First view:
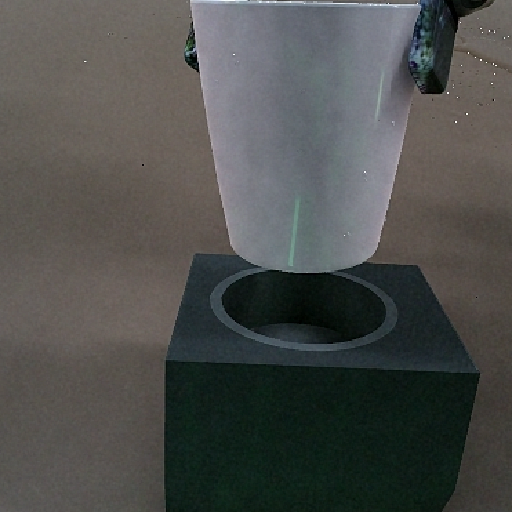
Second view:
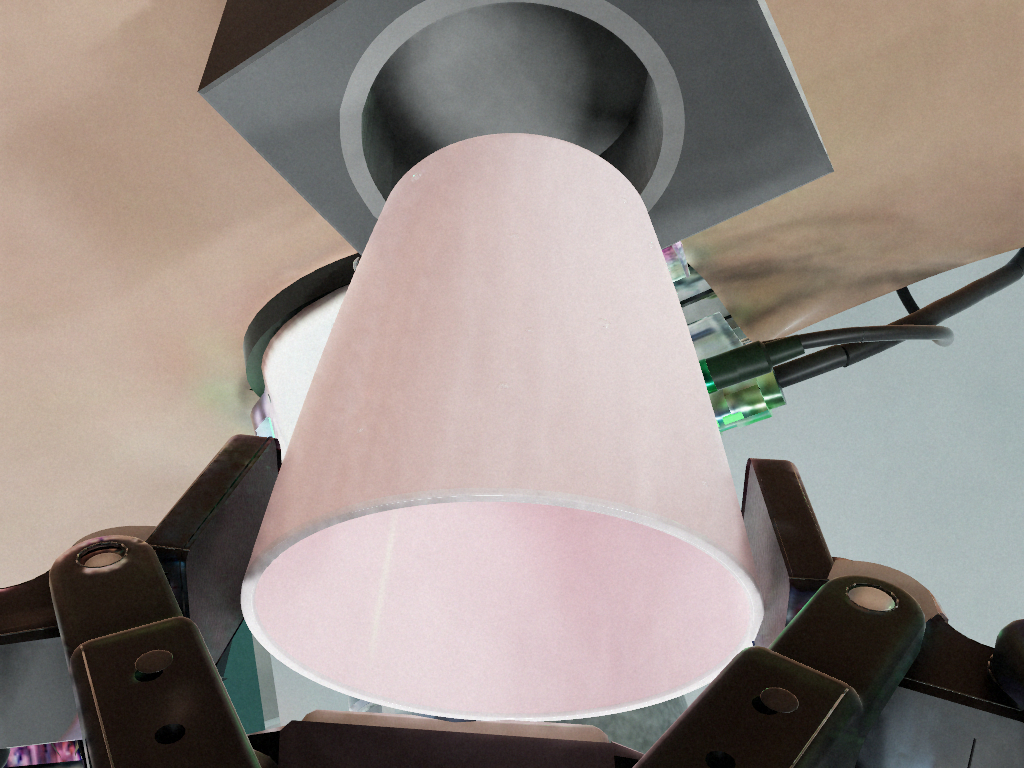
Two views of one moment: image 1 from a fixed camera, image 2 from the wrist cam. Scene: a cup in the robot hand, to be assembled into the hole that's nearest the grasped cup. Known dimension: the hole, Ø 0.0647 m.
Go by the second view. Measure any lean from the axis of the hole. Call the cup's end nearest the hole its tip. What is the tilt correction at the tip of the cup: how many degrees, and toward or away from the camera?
2° away from the camera
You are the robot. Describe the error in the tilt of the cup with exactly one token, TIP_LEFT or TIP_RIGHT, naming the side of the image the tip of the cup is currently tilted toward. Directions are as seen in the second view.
TIP_RIGHT
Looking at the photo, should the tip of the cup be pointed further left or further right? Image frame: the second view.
It should be pointed further left.
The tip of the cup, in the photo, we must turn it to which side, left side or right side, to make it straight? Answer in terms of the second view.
left
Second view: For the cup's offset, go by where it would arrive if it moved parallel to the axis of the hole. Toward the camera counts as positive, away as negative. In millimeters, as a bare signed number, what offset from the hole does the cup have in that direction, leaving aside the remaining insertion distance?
-4.4
